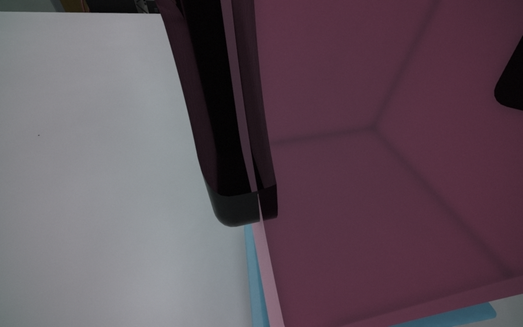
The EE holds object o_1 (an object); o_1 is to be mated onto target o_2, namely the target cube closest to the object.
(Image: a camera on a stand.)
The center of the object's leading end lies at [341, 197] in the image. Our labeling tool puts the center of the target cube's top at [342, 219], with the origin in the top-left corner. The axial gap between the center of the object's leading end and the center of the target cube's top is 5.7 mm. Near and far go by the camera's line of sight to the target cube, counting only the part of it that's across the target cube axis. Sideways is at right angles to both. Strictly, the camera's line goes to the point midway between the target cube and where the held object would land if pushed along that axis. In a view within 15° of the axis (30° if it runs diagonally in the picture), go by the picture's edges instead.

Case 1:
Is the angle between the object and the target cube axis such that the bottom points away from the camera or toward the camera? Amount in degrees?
5° away
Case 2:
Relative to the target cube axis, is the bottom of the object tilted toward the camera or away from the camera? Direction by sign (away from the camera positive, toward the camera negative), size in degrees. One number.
5
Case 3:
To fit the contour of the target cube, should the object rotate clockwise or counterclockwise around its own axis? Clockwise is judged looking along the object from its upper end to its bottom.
Clockwise
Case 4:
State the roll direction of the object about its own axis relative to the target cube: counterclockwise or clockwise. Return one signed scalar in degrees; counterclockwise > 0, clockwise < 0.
4
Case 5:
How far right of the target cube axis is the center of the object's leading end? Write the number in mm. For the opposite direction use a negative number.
-4.0
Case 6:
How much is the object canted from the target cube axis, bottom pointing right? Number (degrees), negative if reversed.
2
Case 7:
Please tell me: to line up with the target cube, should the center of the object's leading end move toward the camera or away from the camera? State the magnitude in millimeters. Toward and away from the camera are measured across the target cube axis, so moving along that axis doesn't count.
2.9 mm toward
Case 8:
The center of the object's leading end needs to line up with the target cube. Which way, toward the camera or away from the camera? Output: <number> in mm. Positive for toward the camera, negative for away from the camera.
2.9
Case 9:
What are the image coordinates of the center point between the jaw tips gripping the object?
[415, 164]
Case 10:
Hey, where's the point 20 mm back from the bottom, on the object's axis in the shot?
[363, 154]
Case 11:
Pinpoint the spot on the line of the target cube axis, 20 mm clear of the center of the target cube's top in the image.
[370, 181]
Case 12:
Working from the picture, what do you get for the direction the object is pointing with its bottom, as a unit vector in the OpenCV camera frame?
[0.02, 0.67, 0.75]
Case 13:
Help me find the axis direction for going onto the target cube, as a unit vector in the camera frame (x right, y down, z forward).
[-0.07, 0.70, 0.71]
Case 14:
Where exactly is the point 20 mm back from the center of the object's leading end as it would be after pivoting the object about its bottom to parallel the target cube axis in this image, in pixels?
[368, 152]
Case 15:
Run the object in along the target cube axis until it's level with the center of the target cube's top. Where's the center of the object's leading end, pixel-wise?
[335, 206]
